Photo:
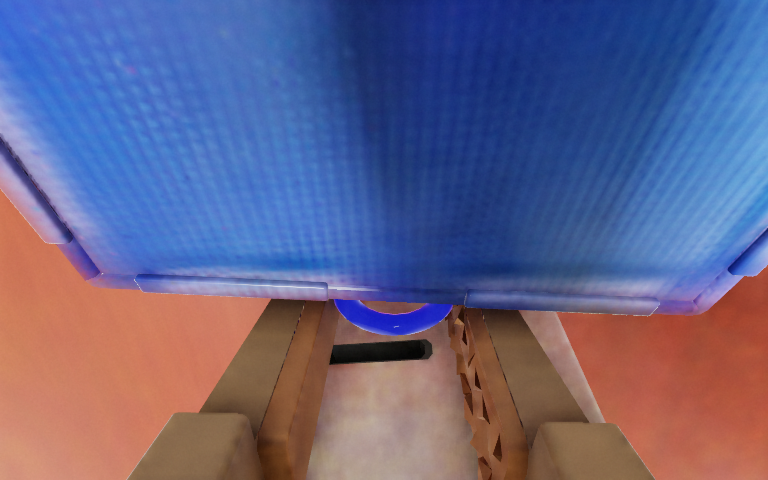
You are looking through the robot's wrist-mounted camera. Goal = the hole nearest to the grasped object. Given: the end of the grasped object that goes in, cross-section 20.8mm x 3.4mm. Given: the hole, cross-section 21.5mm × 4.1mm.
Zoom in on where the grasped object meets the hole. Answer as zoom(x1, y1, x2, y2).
zoom(160, 0, 630, 470)
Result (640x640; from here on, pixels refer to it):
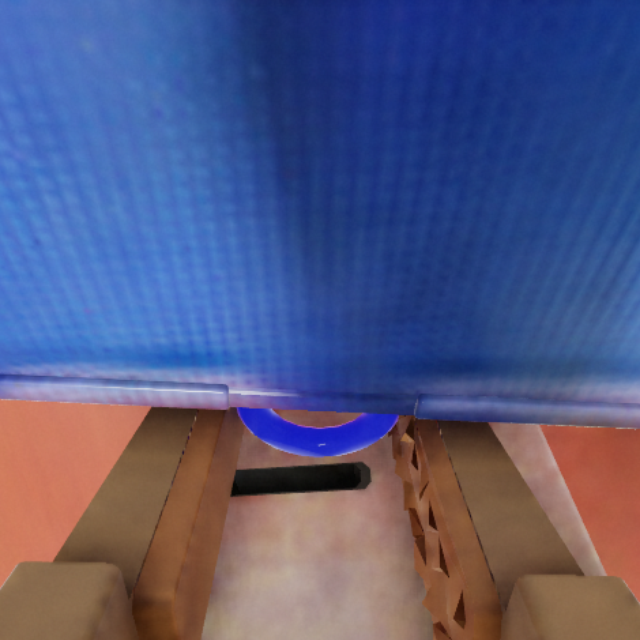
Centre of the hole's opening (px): [291, 479]
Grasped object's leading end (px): [314, 450]
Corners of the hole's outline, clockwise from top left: [225, 472], [359, 463], [361, 487], [222, 495]
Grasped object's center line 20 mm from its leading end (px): [323, 348]
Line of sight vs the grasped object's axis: 34 deg
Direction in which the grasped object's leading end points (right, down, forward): [-0.04, 0.75, 0.66]
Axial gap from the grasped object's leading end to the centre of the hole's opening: 8.7 mm
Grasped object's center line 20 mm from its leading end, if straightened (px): [294, 348]
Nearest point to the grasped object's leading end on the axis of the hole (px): [282, 446]
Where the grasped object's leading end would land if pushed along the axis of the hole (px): [321, 483]
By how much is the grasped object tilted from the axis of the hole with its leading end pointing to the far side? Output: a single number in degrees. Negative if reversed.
3
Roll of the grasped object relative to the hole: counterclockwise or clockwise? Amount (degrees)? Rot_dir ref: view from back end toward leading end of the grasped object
1 deg clockwise
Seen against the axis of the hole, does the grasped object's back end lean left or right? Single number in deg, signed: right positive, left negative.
9
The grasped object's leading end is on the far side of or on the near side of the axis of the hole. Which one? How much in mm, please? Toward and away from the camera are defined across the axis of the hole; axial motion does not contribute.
1.9 mm to the near side
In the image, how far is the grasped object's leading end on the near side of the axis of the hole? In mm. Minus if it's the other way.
1.9
